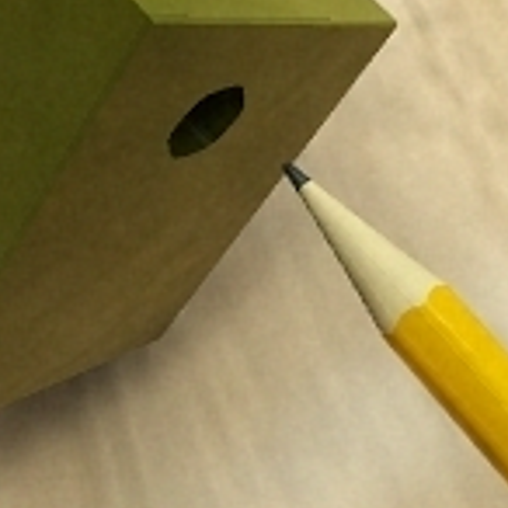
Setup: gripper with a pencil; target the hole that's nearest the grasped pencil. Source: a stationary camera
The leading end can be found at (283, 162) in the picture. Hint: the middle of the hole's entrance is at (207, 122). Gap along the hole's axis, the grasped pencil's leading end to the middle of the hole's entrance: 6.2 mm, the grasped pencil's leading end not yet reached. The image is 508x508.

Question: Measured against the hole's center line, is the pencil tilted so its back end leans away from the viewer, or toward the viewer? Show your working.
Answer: If it were straight, the pencil would be seen about 71° from end-on
It's seen about 74° from end-on
Its back end leans 74 - 71 = 3° away from the viewer, so its leading end points toward the viewer
So: Away
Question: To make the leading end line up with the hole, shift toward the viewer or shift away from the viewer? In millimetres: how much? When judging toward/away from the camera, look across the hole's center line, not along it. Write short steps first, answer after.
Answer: Leading end at (283, 162), hole at (207, 122)
Gap along the axis ≈ 6.2 mm
Pushed straight in, it lands at (243, 118)
Its miss has a component of 20.5 px away from the viewer
Scale that way ≈ 4.23 px/mm
Offset = 20.5 / 4.23 = 4.8 mm
So: 4.8 mm toward
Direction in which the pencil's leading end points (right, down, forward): [-0.64, -0.71, 0.30]
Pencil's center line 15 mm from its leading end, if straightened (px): (391, 279)
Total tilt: 4°
